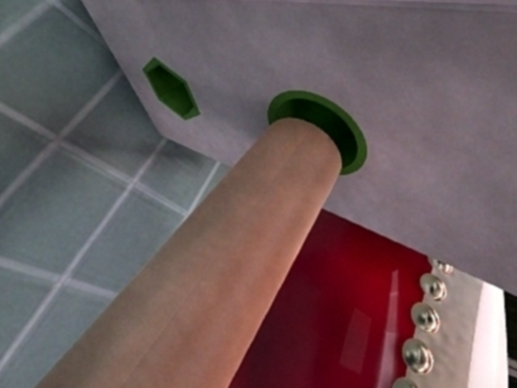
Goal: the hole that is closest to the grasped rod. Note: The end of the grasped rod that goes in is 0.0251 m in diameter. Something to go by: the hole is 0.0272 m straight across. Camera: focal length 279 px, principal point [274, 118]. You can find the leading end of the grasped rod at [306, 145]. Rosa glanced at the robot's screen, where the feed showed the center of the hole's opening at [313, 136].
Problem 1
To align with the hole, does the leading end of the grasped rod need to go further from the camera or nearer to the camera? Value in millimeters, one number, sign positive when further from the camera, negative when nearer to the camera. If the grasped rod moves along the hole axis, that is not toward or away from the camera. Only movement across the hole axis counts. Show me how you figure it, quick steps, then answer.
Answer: Leading end at [306, 145], hole at [313, 136]
Gap along the axis ≈ 1.5 mm
Pushed straight in, it lands at [308, 142]
Its miss has a component of 7.5 px further from the camera
Scale that way ≈ 1.98 px/mm
Offset = 7.5 / 1.98 = 3.8 mm
=> -3.8
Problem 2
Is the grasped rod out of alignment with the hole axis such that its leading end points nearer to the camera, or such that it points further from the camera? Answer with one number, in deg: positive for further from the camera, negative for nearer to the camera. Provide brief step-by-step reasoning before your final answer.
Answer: If it were straight, the grasped rod would be seen about 55° from end-on
It's seen about 54° from end-on
Its tail end leans 55 - 54 = 1° nearer to the camera, so its leading end points further from the camera
=> 1
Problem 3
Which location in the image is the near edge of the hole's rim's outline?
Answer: [331, 110]
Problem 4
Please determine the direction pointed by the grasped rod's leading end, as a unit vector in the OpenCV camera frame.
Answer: [0.53, -0.60, 0.60]
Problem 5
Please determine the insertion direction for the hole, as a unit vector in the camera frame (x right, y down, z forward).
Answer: [0.54, -0.61, 0.58]
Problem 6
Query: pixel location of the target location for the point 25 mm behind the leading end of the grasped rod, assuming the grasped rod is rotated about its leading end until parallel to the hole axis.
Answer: [259, 211]
